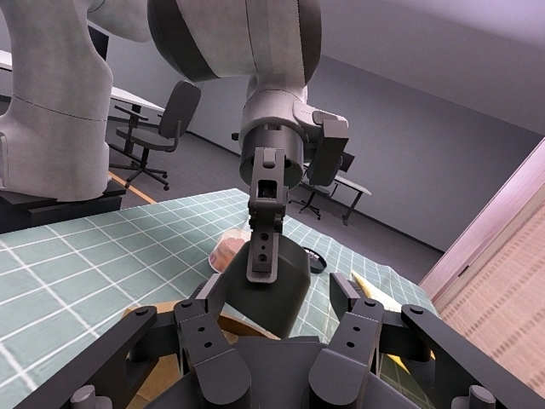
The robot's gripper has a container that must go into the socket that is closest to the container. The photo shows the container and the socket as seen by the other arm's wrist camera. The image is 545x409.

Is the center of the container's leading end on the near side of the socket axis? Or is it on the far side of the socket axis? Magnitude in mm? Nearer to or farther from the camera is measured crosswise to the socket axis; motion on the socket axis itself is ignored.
Hard to tell from this view: somewhere between 4.0 mm to the near side and 10.0 mm to the far side. I'd look again from closer, or from another side.
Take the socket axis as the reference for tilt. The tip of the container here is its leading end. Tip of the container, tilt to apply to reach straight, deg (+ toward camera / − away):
-5°
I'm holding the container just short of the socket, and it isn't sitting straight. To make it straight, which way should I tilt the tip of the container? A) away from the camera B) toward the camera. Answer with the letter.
A
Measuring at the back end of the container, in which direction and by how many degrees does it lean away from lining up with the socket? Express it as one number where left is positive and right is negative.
-9°
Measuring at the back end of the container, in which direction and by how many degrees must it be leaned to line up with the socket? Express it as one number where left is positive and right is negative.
+9°
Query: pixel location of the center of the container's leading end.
(247, 313)
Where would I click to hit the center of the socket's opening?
(240, 333)
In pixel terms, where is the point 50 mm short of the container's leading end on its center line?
(277, 262)
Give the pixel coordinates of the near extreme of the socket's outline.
(235, 347)
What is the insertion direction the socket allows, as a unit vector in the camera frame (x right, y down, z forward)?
[-0.37, 0.87, -0.33]
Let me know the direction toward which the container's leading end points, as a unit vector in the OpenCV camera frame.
[-0.51, 0.76, -0.39]
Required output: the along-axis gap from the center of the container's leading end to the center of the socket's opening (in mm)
15.2 mm
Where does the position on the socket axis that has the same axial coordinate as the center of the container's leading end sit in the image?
(248, 314)
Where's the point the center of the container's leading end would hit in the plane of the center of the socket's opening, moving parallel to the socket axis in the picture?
(239, 333)
